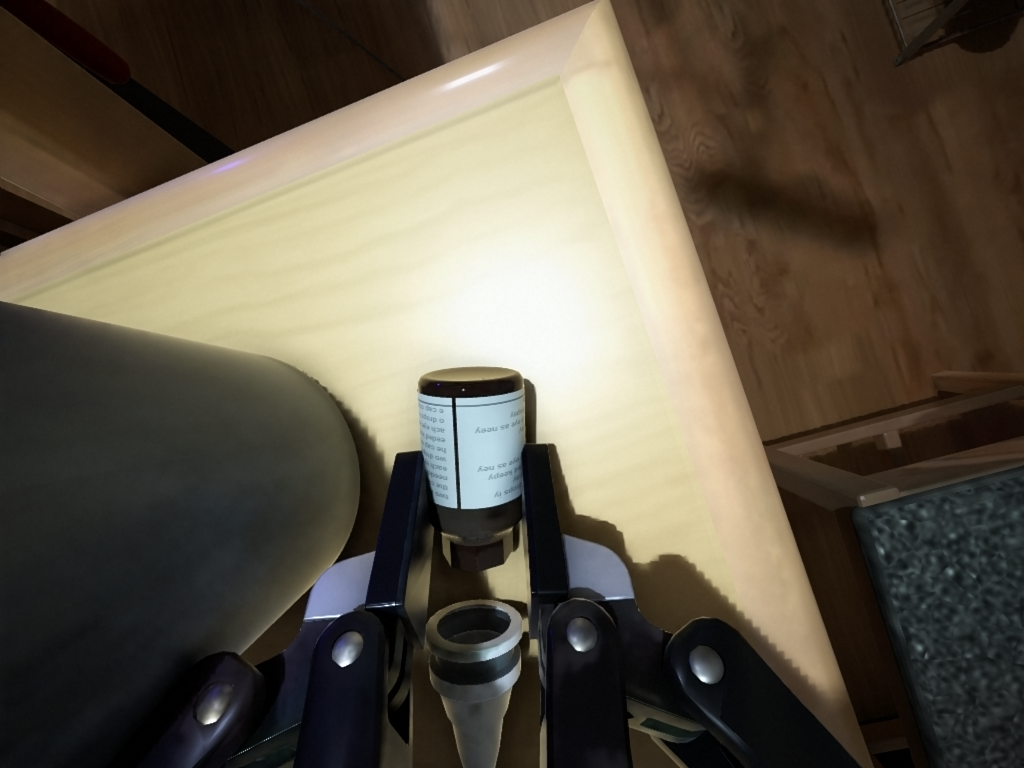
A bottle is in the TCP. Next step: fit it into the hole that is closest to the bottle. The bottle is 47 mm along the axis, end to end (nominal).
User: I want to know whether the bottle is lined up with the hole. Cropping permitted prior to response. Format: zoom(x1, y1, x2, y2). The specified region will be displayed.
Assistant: zoom(260, 240, 720, 700)
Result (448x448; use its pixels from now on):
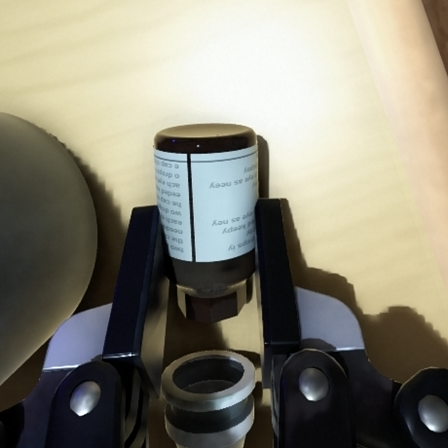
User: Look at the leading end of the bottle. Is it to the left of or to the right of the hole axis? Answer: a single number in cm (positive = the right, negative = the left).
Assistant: 0.2
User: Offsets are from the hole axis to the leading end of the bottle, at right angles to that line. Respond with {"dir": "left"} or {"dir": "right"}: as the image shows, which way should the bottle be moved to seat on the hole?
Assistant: {"dir": "left"}
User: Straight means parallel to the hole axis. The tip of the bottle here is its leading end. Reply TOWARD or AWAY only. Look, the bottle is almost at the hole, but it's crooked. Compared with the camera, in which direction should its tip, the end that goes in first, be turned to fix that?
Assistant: TOWARD
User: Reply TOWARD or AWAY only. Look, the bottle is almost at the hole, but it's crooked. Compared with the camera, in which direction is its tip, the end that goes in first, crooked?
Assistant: AWAY
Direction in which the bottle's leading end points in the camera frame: [0.03, 0.98, 0.18]
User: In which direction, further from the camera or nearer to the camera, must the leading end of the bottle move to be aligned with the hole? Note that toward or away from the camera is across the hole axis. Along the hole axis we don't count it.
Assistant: Nearer
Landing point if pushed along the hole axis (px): (215, 366)
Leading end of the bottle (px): (212, 302)
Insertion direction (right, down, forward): [0.04, 1.00, -0.01]
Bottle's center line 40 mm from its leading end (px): (206, 157)
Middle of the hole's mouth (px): (208, 372)
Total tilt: 11.2 degrees
